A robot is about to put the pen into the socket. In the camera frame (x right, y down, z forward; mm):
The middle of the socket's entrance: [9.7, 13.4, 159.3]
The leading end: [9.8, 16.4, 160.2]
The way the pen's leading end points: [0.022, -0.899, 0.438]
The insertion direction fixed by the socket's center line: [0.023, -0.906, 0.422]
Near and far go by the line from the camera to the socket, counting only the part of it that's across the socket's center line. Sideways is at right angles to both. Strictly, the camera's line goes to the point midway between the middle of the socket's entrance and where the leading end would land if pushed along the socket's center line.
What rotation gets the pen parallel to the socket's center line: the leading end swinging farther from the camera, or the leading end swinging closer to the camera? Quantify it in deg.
Closer, 1°
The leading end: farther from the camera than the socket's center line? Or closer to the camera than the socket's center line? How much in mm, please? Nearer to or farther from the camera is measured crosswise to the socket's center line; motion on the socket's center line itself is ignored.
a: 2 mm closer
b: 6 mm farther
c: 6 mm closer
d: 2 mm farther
d
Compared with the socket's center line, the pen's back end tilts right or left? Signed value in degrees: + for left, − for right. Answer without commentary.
0
